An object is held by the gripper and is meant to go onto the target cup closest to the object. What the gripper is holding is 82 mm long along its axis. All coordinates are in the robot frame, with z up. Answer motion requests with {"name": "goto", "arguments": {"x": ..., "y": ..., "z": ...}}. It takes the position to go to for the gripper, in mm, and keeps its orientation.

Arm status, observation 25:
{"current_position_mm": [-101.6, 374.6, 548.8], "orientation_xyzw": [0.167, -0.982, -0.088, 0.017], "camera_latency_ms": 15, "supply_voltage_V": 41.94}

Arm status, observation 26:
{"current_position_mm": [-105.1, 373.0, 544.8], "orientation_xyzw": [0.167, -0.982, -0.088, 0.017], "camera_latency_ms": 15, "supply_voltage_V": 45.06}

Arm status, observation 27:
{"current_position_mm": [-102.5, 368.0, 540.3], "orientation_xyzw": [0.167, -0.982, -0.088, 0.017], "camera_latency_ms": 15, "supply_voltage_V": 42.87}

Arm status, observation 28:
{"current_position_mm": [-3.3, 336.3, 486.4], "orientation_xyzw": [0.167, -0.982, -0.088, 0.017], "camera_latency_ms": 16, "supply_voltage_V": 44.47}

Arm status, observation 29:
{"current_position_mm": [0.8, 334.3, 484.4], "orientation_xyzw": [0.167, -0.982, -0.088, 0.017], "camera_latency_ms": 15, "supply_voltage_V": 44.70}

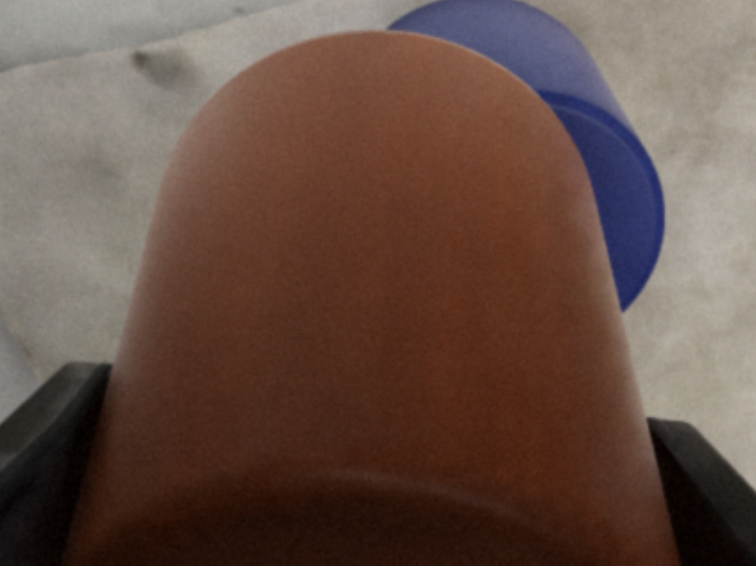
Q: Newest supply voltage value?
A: 44.70 V

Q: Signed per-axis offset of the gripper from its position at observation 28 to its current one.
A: [4.1, -2.0, -2.0]

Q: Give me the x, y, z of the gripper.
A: [0.8, 334.3, 484.4]
